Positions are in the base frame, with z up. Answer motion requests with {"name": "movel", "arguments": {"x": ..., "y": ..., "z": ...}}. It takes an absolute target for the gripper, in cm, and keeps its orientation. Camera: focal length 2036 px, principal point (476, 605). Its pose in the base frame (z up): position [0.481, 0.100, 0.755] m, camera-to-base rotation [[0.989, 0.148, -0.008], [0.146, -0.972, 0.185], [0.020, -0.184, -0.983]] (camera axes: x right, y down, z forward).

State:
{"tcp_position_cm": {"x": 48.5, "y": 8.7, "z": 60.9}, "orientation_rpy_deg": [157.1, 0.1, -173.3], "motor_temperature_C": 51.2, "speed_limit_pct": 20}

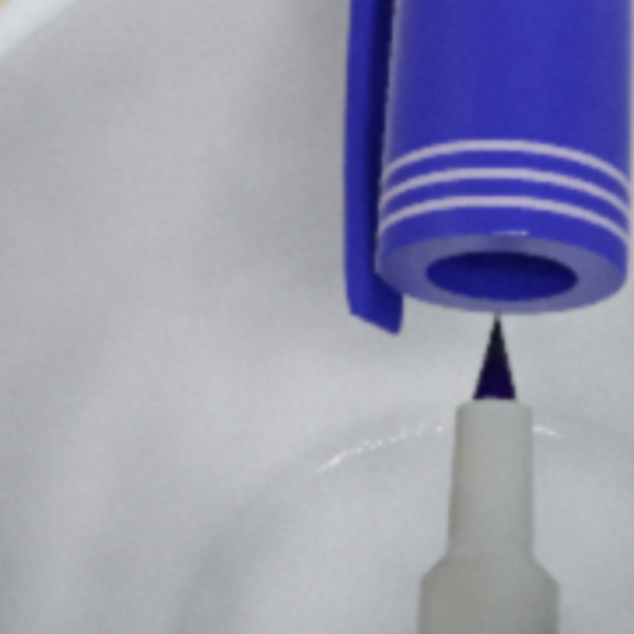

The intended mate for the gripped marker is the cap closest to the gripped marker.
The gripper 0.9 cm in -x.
{"name": "movel", "arguments": {"x": 47.6, "y": 8.7, "z": 60.9}}

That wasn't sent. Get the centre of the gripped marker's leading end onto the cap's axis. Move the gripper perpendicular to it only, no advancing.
{"name": "movel", "arguments": {"x": 48.5, "y": 8.7, "z": 61.2}}

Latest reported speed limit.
20%
